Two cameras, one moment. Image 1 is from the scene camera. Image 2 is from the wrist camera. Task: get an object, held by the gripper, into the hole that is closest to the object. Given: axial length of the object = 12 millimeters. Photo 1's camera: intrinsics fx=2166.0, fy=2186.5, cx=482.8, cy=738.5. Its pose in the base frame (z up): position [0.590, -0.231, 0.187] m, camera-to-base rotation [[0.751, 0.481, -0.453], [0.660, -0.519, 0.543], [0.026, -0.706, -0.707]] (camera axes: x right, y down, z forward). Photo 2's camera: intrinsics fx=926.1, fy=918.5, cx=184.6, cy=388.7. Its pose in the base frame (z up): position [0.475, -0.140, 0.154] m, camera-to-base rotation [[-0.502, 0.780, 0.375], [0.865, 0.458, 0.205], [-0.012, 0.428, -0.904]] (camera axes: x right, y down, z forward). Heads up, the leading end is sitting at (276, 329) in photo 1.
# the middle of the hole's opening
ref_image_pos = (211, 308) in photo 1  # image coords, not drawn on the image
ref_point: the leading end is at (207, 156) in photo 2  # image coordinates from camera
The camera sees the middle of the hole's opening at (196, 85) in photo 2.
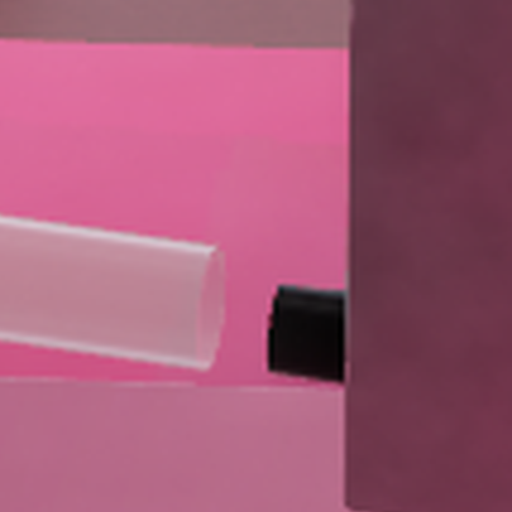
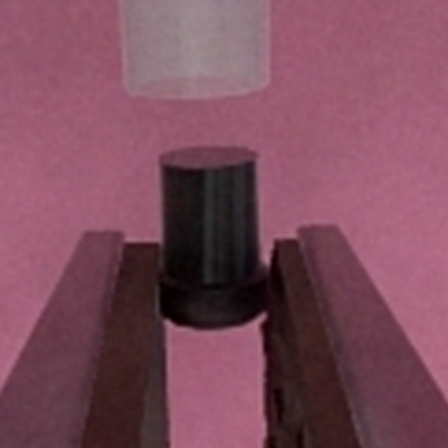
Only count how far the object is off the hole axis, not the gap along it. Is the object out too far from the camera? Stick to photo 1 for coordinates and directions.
Yes
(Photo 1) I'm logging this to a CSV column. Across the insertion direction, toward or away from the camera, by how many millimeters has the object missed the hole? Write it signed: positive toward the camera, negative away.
-1
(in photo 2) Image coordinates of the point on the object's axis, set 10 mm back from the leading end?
(212, 289)
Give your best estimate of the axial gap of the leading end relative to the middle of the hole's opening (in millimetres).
5
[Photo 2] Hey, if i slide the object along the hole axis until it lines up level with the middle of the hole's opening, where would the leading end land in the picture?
(205, 81)
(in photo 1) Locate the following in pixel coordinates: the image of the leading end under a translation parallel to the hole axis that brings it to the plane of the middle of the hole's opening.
(214, 320)
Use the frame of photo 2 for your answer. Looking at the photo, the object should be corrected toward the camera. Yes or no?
Yes
